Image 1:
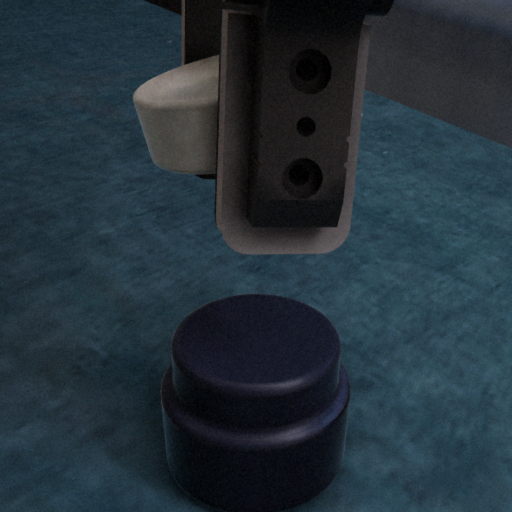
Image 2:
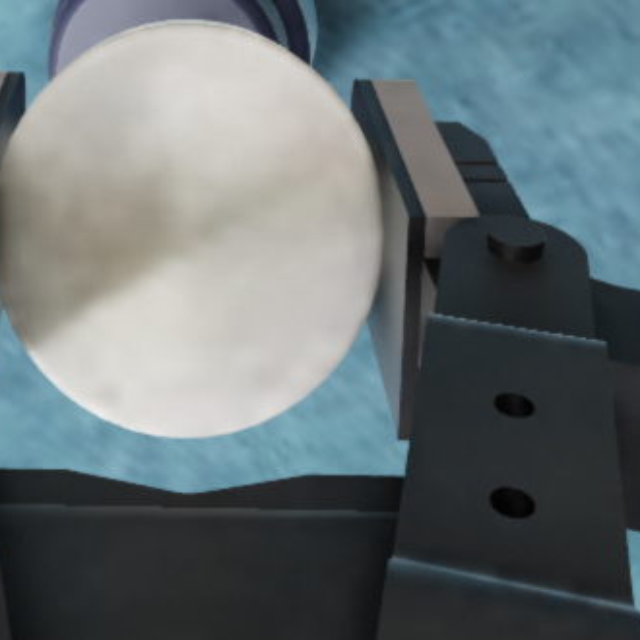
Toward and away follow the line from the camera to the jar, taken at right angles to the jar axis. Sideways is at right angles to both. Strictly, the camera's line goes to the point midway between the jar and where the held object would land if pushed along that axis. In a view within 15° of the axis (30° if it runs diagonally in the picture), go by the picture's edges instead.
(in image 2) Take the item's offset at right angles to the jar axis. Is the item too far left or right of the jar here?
right

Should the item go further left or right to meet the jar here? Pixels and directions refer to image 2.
left

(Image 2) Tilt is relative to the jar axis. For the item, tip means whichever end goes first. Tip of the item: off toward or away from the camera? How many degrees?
Away, 15°

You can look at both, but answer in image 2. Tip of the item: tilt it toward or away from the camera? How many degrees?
Toward, 15°

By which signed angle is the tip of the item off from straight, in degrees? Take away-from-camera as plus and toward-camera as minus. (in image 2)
+15°

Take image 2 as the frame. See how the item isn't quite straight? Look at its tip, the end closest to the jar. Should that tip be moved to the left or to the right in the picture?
Right

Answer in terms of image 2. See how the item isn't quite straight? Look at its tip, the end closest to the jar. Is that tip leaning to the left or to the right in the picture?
Left
